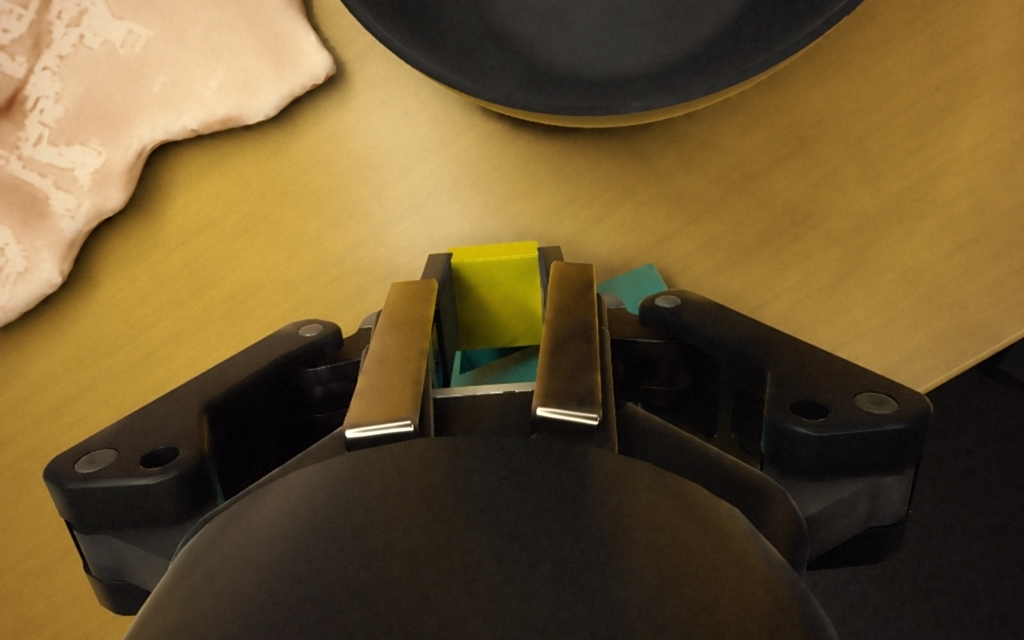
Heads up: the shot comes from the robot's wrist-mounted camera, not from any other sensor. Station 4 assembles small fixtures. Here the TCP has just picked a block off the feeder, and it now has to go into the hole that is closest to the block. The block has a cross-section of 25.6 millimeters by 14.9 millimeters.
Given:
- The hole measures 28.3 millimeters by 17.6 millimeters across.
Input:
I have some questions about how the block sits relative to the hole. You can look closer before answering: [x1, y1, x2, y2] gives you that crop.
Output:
[370, 150, 650, 430]
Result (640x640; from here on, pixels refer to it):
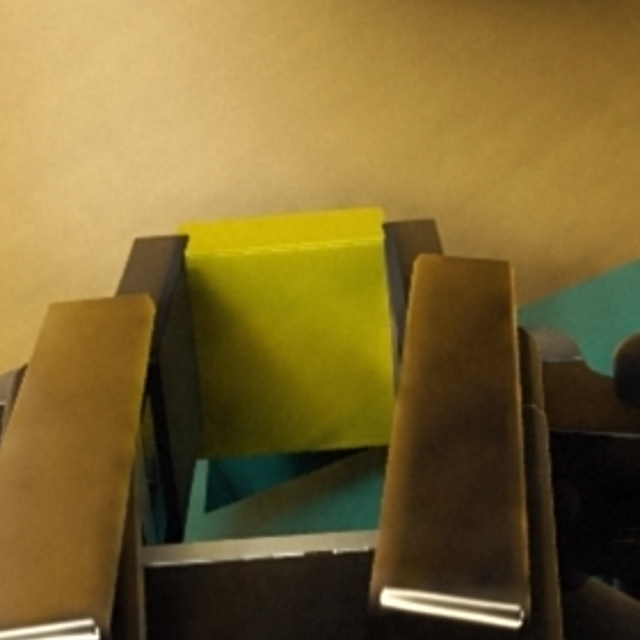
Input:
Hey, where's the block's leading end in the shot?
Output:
(298, 430)
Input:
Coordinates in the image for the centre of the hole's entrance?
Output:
(301, 442)
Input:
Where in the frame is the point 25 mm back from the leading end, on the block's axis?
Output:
(280, 237)
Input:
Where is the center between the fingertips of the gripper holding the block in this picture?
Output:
(288, 311)
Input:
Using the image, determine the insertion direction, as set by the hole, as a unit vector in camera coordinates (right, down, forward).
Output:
[0.40, 0.81, 0.42]
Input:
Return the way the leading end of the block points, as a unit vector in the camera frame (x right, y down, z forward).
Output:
[0.08, 0.93, 0.35]
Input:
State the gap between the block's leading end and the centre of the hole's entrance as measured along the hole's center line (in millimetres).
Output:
7 mm
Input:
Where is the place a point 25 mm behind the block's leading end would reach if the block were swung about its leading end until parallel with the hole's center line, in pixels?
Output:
(211, 262)
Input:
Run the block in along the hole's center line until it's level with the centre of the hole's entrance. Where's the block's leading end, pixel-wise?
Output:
(322, 477)
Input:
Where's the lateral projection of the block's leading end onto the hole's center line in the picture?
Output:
(278, 398)
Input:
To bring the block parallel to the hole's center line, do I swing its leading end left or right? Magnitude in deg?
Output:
right, 20 degrees
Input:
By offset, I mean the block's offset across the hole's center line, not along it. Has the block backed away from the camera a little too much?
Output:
No
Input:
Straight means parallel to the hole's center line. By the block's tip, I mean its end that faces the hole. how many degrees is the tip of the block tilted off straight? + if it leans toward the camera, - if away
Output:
+2°
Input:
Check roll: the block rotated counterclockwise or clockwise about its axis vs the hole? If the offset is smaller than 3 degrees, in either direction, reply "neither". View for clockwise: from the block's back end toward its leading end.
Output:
neither
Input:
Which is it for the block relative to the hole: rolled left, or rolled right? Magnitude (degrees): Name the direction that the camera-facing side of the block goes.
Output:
right, 1 degree
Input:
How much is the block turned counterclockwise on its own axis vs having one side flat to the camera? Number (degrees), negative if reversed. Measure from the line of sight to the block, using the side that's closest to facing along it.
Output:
-2
